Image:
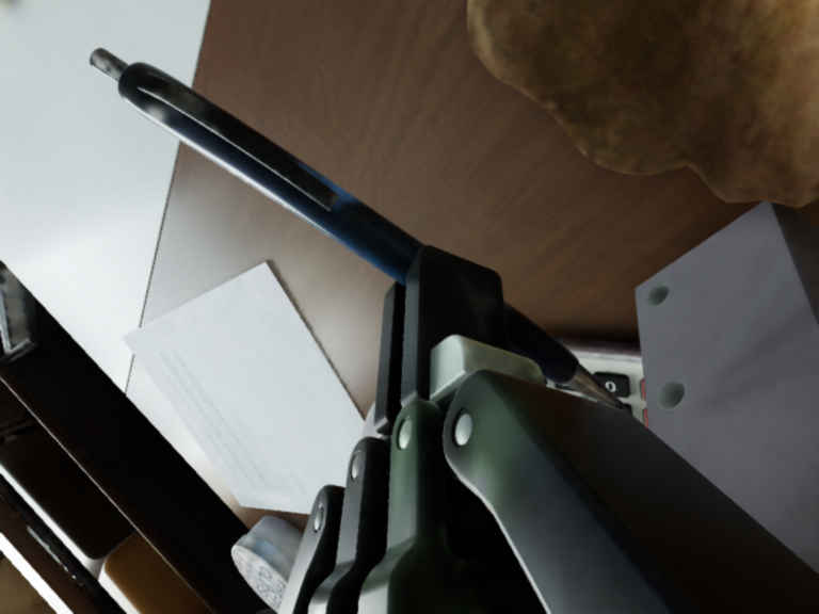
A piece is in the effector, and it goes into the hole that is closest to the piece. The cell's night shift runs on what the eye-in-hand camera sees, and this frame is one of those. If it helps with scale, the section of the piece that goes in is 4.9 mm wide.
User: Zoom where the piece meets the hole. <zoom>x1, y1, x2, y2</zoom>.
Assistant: <zoom>510, 300, 710, 500</zoom>
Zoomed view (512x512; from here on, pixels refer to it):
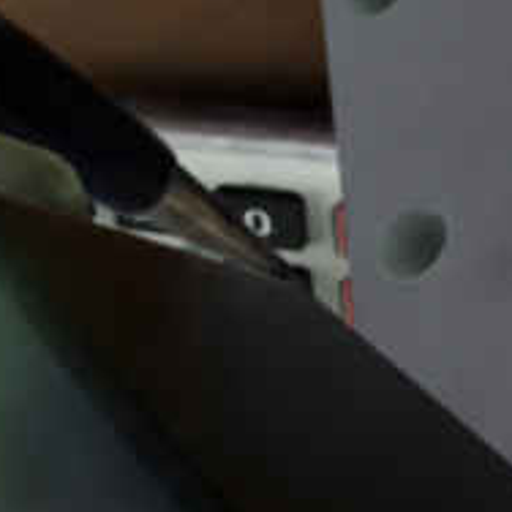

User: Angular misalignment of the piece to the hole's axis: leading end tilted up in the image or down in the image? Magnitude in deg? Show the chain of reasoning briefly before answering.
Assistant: Leading end at (287, 275)
20 mm back along its center line: (128, 168)
If it were straight, that would be at (125, 192)
The difference has a component of 22.0 px up in the image
At about 10.52 px/mm, that's 22.0 / 10.52 = 2.1 mm
Its tail end leans asin(2.1 / 20) = 6° that way, so its leading end points down in the image
Final answer: 6 deg down

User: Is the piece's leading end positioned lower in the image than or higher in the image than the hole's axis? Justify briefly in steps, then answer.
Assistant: Leading end at (287, 275), hole at (413, 242)
Gap along the axis ≈ 9.7 mm
Pushed straight in, it lands at (362, 314)
Its miss has a component of 87.2 px down in the image
Scale that way ≈ 10.1 px/mm
Offset = 87.2 / 10.1 = 8.6 mm
Final answer: Lower
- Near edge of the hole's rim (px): (440, 255)
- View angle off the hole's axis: 49 deg
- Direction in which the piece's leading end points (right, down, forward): [0.83, 0.54, 0.15]
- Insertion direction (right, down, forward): [0.87, 0.44, 0.24]
